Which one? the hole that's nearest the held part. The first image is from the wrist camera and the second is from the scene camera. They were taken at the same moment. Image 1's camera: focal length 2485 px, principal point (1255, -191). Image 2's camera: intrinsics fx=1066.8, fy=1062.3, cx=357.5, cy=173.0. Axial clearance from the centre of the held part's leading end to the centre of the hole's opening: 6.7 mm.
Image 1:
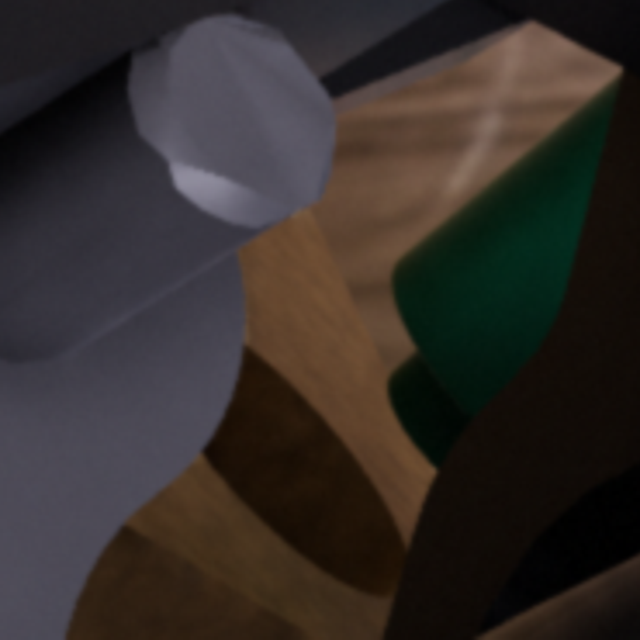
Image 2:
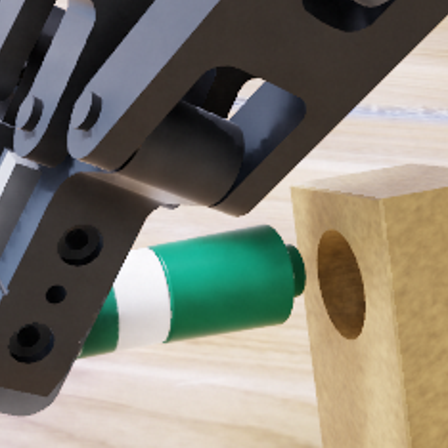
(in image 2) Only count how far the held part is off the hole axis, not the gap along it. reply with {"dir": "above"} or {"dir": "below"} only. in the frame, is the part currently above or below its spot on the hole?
{"dir": "above"}
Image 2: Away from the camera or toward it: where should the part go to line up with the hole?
Toward it
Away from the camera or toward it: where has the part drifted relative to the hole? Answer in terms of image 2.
Away from it
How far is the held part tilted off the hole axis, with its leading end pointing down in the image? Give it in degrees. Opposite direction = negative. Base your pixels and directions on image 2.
1
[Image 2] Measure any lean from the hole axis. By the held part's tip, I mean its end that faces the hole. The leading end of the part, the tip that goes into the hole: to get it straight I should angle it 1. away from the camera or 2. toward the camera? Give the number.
2
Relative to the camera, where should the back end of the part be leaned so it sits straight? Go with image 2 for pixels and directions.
Away from the camera
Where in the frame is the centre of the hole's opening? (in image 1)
(278, 448)
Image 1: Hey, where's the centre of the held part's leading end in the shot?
(448, 441)
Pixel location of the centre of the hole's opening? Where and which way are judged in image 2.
(340, 284)
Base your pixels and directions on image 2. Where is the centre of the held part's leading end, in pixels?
(294, 270)
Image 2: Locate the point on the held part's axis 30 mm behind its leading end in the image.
(138, 298)
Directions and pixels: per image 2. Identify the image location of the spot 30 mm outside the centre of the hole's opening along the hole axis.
(183, 318)
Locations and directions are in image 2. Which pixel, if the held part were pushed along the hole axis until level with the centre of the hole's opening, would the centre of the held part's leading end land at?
(327, 263)
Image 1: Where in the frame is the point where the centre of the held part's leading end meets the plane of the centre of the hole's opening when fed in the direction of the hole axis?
(351, 525)
